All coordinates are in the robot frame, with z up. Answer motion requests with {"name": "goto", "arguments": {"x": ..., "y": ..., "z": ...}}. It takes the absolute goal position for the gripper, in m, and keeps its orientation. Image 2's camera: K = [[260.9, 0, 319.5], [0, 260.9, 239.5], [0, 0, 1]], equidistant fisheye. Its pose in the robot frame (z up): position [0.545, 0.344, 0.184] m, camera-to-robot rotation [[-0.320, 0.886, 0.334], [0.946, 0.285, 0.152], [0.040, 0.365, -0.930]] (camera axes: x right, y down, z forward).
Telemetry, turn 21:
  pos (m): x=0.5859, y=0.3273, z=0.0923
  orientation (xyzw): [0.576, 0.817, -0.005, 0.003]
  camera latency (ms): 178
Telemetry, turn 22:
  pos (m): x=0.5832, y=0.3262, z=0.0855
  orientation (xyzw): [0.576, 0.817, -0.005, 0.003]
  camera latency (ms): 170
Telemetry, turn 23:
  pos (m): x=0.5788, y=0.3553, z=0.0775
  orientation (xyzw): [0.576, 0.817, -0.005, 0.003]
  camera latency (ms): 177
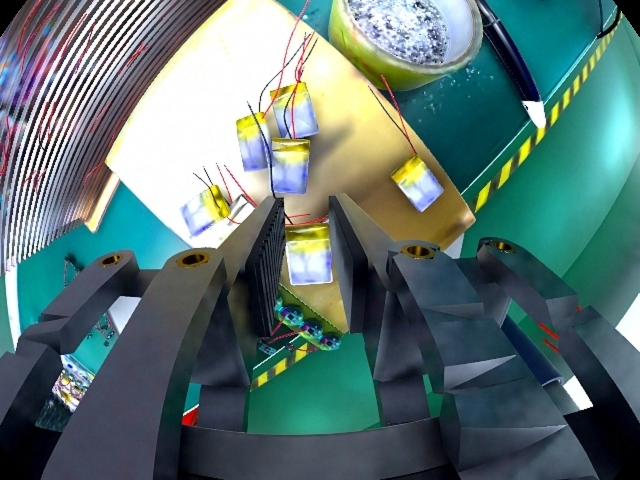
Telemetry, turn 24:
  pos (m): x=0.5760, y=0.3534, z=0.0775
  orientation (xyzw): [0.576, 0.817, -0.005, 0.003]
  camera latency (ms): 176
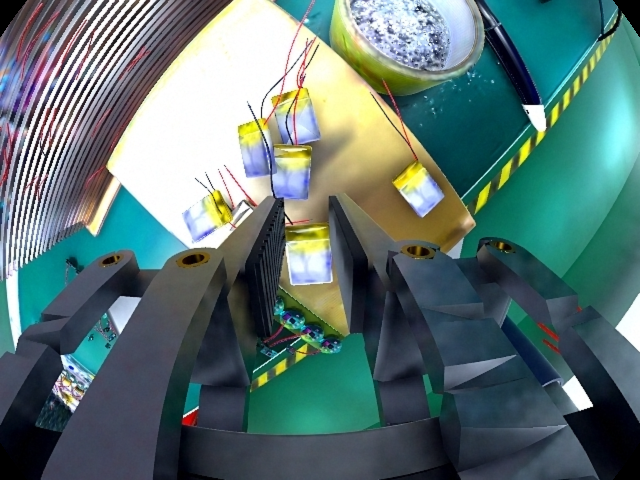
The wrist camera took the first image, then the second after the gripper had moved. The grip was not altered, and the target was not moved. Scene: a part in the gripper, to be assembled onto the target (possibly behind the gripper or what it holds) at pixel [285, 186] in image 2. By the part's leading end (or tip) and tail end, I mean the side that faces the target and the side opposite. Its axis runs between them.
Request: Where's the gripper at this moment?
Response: x=0.5760, y=0.3534, z=0.0775

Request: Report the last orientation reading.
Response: [0.576, 0.817, -0.005, 0.003]

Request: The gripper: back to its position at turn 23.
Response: {"name": "goto", "arguments": {"x": 0.5788, "y": 0.3553, "z": 0.0775}}
